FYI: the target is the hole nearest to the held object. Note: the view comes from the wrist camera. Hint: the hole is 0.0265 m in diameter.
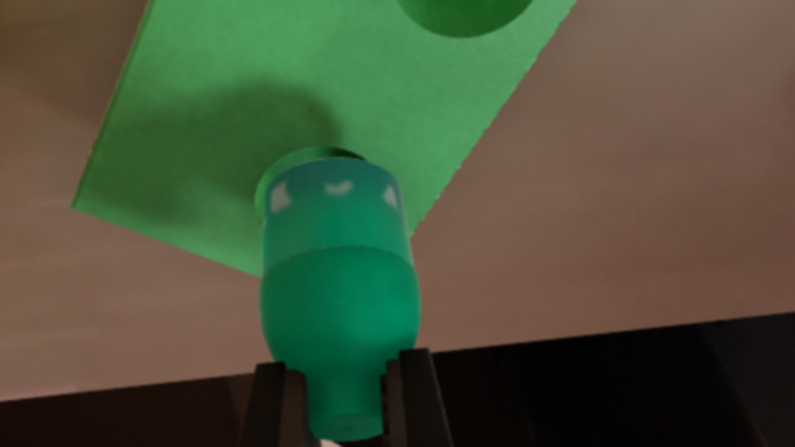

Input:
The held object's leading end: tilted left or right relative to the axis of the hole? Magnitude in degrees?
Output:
1.7° left
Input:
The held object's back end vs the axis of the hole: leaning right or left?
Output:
right
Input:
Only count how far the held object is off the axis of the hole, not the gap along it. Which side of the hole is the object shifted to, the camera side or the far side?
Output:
The camera side, 15.1 mm.
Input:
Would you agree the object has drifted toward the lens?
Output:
Yes
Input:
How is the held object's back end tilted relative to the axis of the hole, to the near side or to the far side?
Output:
far side
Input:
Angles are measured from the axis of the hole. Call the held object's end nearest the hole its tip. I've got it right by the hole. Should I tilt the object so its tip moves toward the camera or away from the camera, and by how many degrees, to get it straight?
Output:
Tip away from the camera, 22.0°
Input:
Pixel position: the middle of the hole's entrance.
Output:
(322, 204)
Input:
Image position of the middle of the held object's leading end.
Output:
(332, 195)
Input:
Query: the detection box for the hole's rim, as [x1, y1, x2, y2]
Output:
[255, 146, 388, 256]
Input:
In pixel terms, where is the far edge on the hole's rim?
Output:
(324, 256)
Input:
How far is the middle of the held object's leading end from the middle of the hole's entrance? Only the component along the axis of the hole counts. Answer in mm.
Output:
19.2 mm
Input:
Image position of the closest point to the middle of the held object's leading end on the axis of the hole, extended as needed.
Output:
(323, 265)
